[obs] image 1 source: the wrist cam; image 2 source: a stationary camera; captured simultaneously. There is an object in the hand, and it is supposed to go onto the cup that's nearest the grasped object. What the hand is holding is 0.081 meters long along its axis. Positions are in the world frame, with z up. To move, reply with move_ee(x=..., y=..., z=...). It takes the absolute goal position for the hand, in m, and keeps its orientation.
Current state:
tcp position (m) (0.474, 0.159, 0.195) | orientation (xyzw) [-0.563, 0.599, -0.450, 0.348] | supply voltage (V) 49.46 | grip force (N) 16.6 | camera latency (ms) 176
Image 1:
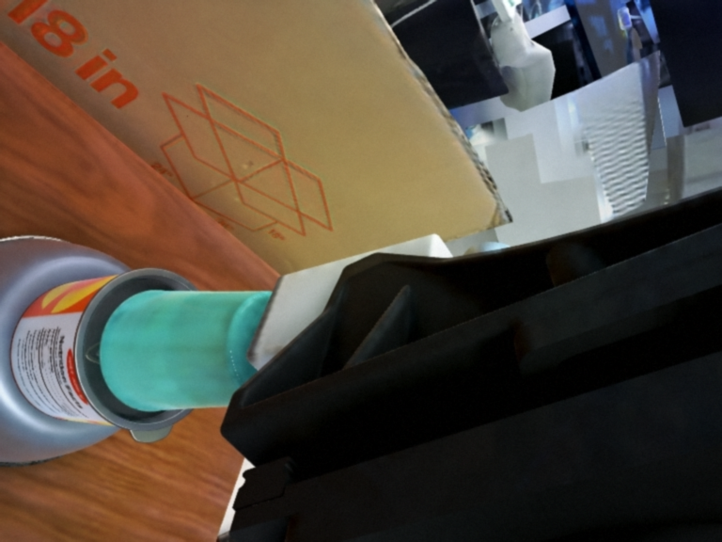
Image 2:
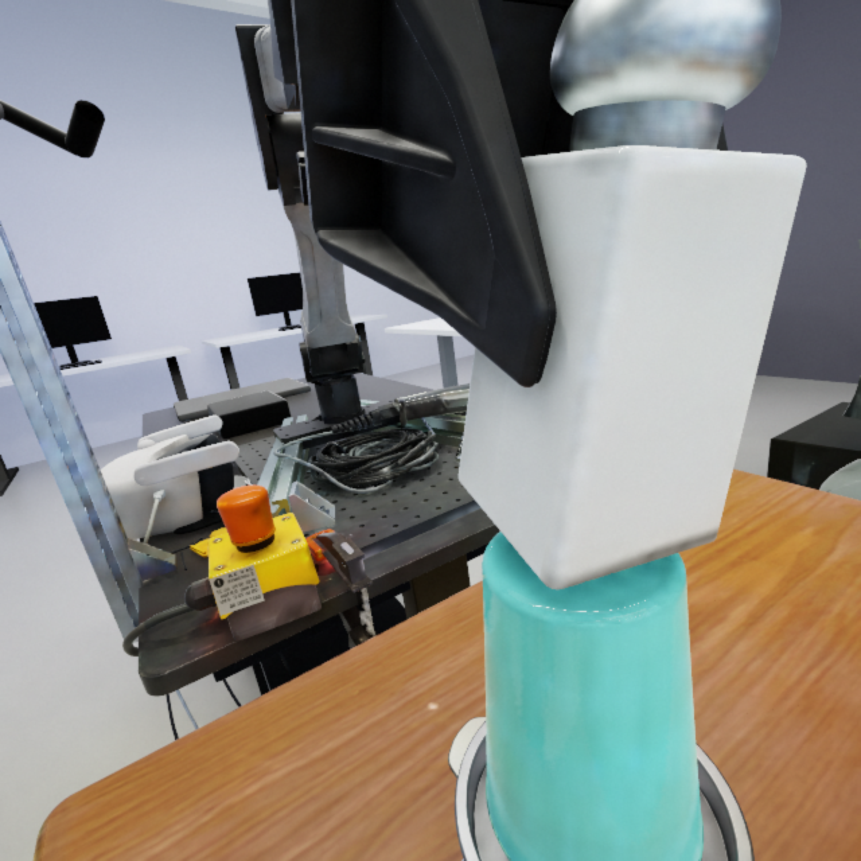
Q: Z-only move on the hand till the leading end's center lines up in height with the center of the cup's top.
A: move_ee(x=0.474, y=0.159, z=0.185)

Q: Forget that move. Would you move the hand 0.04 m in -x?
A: move_ee(x=0.434, y=0.159, z=0.195)
